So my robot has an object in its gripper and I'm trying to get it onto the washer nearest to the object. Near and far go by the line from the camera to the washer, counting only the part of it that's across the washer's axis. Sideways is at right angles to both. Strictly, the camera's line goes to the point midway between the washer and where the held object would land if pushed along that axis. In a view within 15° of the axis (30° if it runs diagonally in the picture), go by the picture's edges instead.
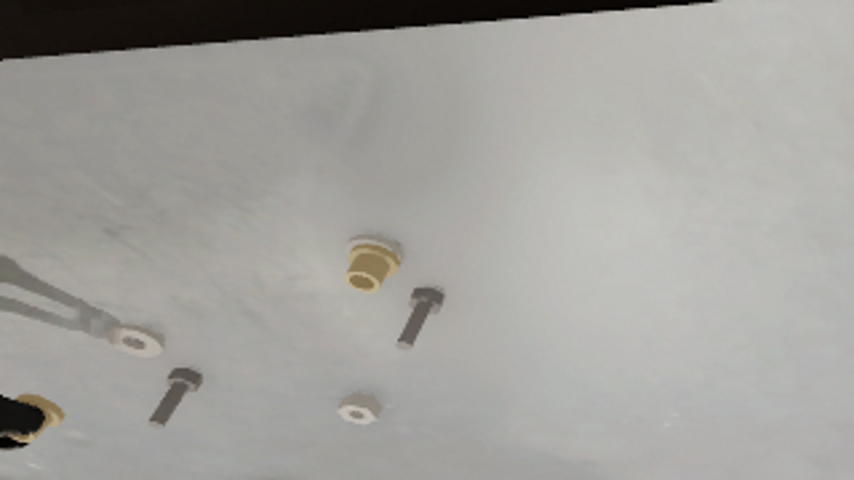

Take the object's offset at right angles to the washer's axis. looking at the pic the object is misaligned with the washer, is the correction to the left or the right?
to the right
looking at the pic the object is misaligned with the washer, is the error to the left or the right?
to the left
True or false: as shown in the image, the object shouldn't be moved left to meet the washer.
True
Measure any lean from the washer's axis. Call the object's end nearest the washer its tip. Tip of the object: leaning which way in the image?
Right
